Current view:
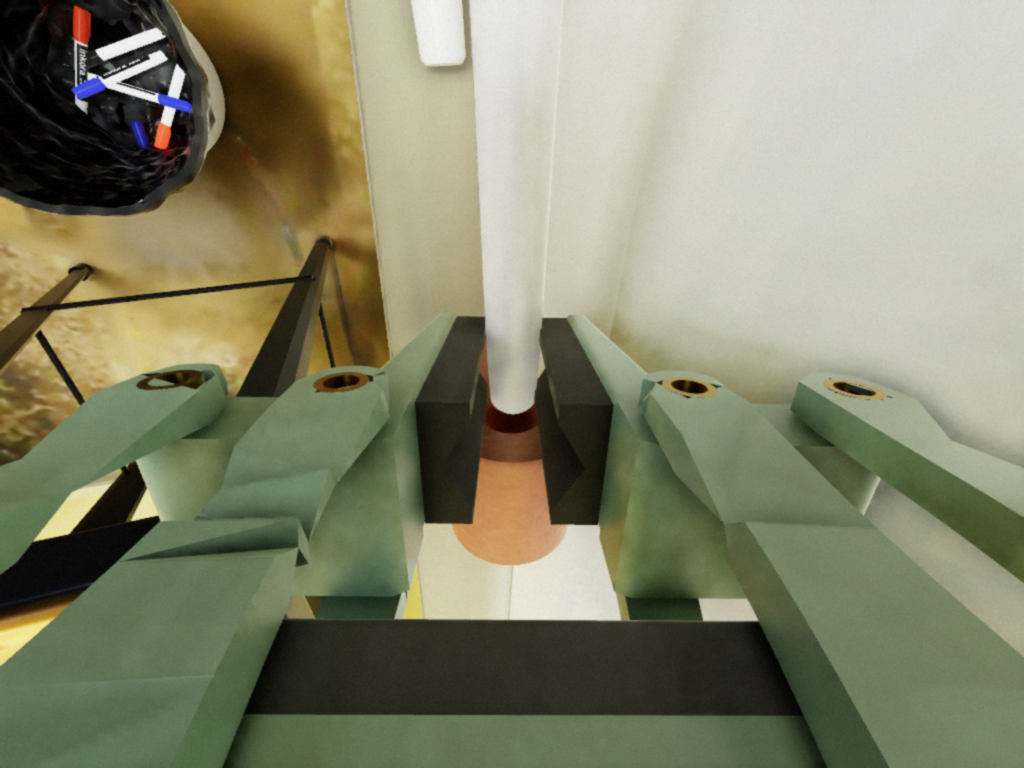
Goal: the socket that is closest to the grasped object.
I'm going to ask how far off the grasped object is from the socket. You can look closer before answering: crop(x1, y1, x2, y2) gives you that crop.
crop(360, 220, 660, 520)
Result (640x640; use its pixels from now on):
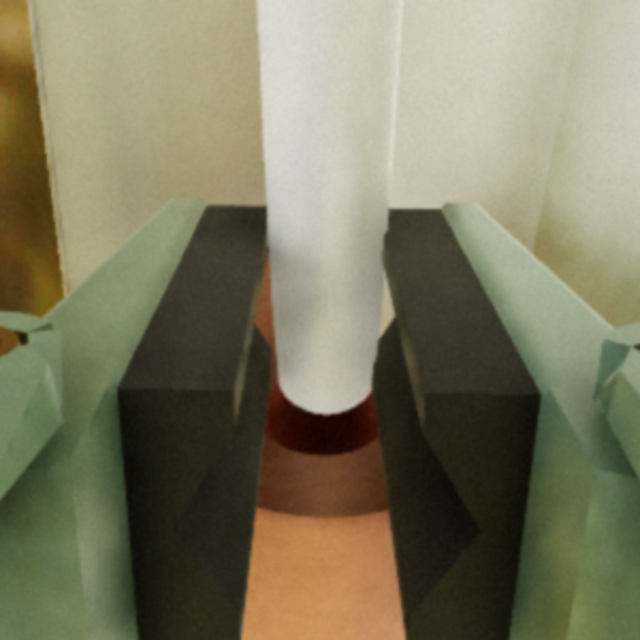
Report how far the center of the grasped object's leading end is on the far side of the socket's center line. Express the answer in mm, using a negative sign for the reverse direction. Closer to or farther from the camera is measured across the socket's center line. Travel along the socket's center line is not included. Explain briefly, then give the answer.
Leading end at (326, 385), socket at (324, 412)
Gap along the axis ≈ 4.5 mm
Pushed straight in, it lands at (326, 413)
Its miss has a component of 0.8 px towards the camera
Scale that way ≈ 4.68 px/mm
Offset = 0.8 / 4.68 = 0.2 mm
Final answer: -0.2
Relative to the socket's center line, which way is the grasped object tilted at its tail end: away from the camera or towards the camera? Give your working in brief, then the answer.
If it were straight, the grasped object would be seen about 54° from end-on
It's seen about 43° from end-on
Its tail end leans 54 - 43 = 11° towards the camera, so its leading end points away from the camera
Final answer: towards
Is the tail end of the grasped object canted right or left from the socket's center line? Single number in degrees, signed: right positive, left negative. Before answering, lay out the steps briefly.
Leading end at (326, 385)
30 mm back along its center line: (328, 186)
If it were straight, that would be at (331, 160)
The difference has a component of 2.6 px left
At about 9.45 px/mm, that's 2.6 / 9.45 = 0.3 mm
Its tail end leans asin(0.3 / 30) = 1° that way, so its leading end points right
Final answer: -1
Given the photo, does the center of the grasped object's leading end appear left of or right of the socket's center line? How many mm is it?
right, 0.2 mm
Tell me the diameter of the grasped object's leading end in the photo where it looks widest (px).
94 px
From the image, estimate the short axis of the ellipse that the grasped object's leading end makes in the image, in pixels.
68 px
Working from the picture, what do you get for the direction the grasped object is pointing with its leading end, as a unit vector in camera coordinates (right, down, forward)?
[0.00, 0.71, 0.70]
